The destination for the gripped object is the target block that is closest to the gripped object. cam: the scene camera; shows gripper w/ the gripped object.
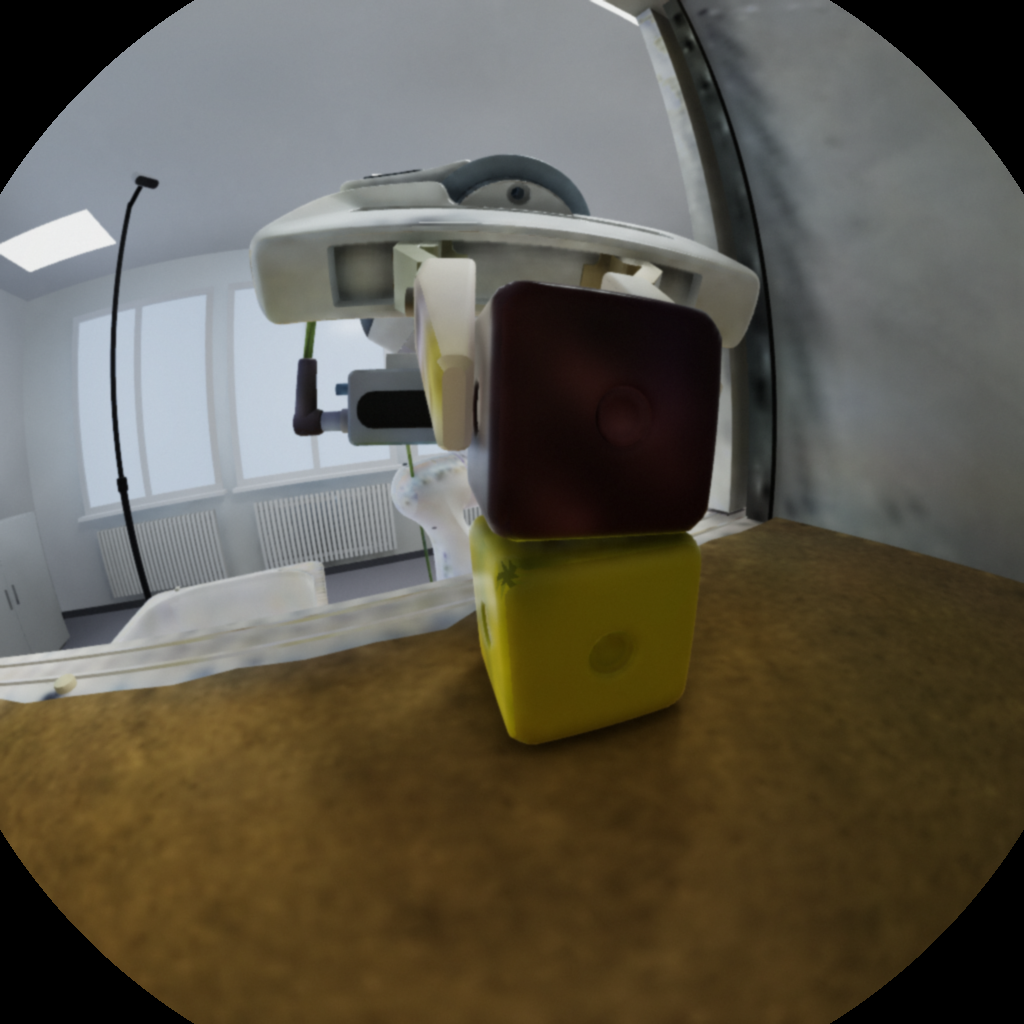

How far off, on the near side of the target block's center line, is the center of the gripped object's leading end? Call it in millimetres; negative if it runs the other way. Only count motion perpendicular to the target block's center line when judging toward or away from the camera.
0.2
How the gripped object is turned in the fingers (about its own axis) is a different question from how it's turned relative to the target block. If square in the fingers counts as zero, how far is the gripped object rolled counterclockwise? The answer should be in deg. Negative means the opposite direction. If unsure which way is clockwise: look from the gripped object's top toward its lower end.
5
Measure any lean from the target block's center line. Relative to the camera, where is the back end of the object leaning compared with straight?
Toward the camera
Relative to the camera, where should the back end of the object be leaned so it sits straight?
Away from the camera
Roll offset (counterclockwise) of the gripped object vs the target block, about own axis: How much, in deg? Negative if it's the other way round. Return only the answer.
-2
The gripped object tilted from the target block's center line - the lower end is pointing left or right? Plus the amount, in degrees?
left, 5°
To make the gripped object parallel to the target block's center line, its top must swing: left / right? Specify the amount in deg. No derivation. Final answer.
left, 5°
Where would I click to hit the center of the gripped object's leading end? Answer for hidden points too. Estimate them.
(573, 509)
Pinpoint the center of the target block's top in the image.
(575, 521)
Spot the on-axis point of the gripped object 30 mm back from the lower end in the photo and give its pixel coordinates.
(581, 342)
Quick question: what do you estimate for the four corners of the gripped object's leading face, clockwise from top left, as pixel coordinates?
(468, 490), (617, 488), (706, 536), (494, 548)
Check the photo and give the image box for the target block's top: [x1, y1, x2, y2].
[471, 497, 705, 564]
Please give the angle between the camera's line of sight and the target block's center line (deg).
75°
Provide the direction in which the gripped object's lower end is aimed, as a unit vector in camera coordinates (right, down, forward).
[-0.03, 0.96, 0.27]
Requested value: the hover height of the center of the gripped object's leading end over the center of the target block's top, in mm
2.3 mm
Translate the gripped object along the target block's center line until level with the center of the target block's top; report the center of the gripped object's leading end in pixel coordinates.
(573, 522)
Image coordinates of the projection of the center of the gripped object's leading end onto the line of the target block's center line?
(574, 509)
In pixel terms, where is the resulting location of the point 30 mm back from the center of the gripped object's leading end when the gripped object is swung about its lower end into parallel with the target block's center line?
(568, 342)
